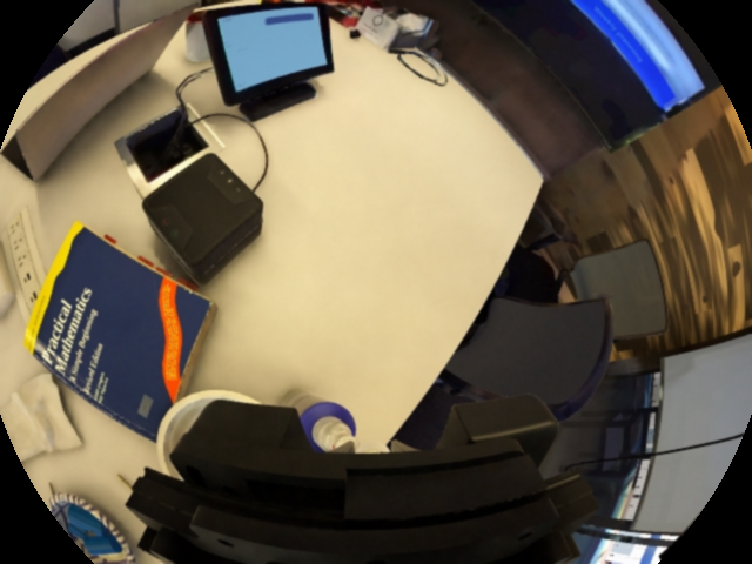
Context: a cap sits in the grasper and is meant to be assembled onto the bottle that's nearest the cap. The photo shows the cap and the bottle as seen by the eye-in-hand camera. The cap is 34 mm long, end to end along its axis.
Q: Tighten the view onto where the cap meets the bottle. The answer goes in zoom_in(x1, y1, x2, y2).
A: zoom_in(310, 390, 430, 510)
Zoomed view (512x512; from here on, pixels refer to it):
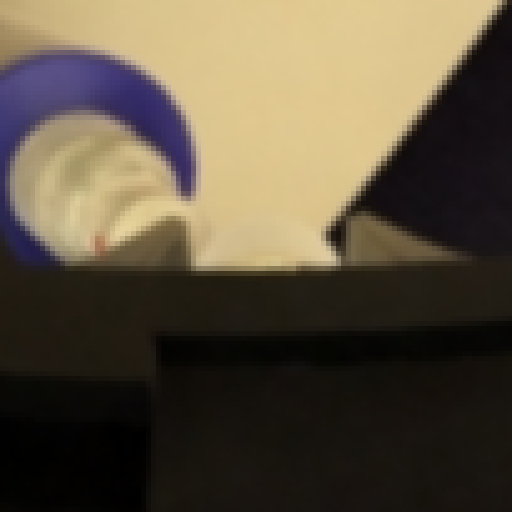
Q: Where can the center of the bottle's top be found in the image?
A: (162, 246)
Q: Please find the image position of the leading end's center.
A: (268, 287)
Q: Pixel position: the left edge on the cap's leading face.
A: (191, 290)
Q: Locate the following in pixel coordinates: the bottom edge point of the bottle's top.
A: (162, 297)
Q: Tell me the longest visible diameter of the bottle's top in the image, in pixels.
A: 108
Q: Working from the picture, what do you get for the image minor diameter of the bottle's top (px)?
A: 99
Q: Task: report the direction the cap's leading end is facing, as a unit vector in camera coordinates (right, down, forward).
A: [-0.01, 0.43, 0.90]
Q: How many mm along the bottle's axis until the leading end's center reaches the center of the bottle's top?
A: 18 mm
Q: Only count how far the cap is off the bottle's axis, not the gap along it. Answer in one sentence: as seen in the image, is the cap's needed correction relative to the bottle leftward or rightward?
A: Its needed correction is leftward.
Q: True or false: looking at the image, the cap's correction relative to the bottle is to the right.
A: False
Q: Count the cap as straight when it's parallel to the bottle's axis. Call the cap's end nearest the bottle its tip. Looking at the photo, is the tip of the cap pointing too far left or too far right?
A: It's pointing too far right.
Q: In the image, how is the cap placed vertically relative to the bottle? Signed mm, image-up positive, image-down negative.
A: -3 mm
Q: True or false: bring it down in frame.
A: False
